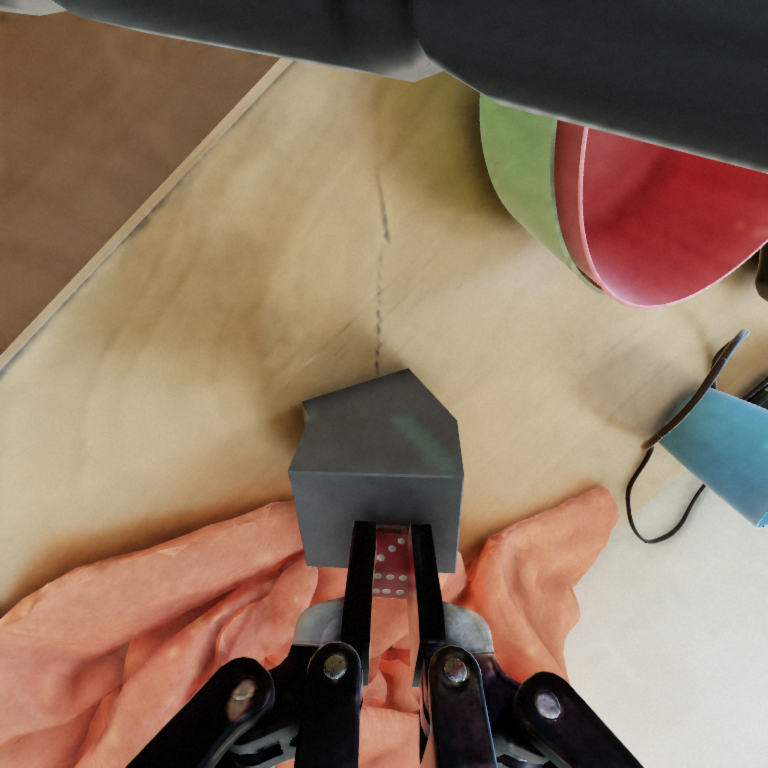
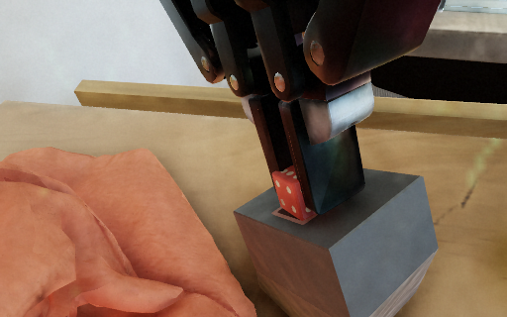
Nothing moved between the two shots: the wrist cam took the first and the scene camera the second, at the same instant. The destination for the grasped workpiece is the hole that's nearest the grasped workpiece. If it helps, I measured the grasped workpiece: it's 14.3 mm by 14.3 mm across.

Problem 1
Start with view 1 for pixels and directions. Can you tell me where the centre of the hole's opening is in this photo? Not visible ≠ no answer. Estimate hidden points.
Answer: (380, 543)
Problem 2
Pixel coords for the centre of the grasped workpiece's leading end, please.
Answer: (388, 546)
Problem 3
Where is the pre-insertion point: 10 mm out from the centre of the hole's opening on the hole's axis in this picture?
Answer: (378, 569)
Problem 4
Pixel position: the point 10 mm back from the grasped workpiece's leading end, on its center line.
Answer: (388, 572)
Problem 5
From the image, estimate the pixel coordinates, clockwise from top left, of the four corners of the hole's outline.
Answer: (357, 527), (402, 529), (402, 558), (360, 556)
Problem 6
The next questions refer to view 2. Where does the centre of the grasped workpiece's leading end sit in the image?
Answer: (307, 205)
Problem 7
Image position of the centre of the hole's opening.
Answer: (304, 206)
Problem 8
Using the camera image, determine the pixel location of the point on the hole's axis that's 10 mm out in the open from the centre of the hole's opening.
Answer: (296, 181)
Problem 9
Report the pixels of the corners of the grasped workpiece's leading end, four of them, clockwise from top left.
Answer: (280, 207), (312, 191), (337, 203), (302, 222)
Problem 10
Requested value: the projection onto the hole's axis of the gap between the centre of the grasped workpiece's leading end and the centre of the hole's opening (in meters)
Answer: 0.0009 m
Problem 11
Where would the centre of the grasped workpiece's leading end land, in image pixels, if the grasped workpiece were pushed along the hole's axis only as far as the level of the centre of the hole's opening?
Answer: (308, 208)
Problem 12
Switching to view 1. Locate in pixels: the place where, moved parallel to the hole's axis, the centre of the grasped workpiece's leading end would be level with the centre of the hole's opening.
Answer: (388, 544)
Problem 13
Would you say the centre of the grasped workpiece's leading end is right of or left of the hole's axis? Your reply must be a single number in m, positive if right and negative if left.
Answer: +0.0026
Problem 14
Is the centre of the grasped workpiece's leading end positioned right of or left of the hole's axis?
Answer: Right
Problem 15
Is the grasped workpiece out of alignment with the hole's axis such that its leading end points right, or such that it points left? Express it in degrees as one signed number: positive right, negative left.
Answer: -4
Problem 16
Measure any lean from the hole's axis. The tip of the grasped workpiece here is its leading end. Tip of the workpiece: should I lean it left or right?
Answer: Right.
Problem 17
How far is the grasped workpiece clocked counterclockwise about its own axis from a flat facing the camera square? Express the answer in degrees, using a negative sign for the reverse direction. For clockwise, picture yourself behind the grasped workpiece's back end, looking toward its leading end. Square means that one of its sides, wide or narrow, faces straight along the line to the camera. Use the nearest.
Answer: -8
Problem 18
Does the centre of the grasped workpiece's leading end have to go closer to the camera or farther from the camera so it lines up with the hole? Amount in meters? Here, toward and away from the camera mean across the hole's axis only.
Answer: Closer, 0.0003 m
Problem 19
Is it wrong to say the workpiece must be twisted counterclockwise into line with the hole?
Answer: No
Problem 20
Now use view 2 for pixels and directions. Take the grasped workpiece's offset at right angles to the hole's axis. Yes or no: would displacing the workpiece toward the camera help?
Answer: No
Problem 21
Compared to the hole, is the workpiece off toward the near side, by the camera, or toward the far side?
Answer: Toward the near side, 2.4 mm.
